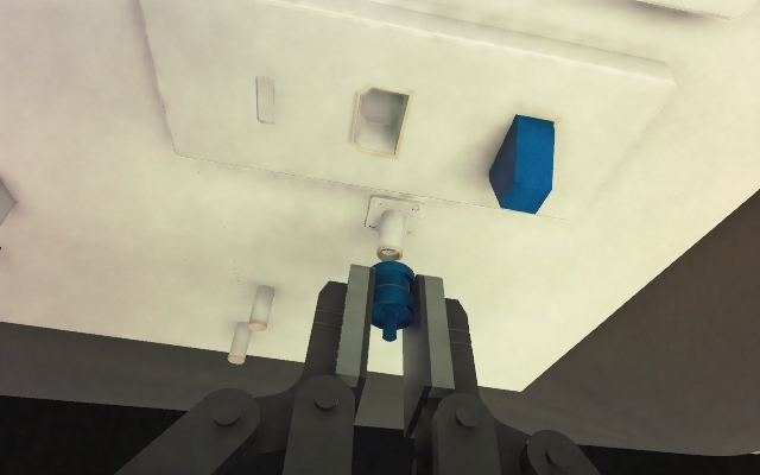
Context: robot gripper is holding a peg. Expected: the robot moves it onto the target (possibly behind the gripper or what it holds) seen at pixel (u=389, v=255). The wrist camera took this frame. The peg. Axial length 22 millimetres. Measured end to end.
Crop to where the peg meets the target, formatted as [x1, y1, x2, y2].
[300, 170, 470, 340]
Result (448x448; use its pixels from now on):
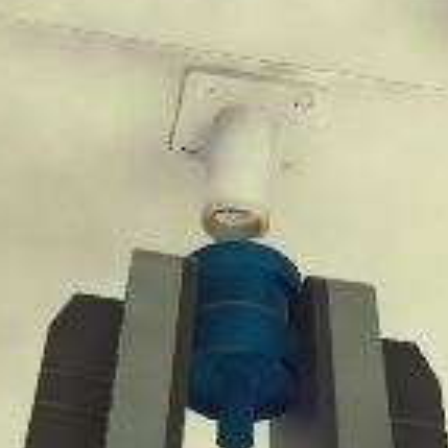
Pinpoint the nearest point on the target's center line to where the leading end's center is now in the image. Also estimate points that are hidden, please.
(230, 299)
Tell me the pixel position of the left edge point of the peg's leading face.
(174, 275)
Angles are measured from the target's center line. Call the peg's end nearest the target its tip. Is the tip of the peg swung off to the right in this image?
No.
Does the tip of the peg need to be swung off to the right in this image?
Yes.
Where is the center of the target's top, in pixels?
(235, 227)
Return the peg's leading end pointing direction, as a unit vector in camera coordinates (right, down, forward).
[0.04, -0.70, 0.71]
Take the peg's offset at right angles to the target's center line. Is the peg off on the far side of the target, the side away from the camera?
No
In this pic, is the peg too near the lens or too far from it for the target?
Too near
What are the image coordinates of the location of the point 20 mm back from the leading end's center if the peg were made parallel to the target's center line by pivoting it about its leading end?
(226, 445)
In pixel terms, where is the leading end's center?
(238, 278)
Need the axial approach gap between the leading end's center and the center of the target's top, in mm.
10.0 mm
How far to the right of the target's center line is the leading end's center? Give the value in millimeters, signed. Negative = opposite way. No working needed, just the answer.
+0.8
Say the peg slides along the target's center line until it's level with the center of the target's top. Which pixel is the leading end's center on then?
(244, 204)
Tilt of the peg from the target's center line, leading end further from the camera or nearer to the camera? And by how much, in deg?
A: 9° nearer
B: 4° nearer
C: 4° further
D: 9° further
D
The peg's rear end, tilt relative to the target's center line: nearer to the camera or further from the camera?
nearer
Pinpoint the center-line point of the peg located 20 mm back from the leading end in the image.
(233, 429)
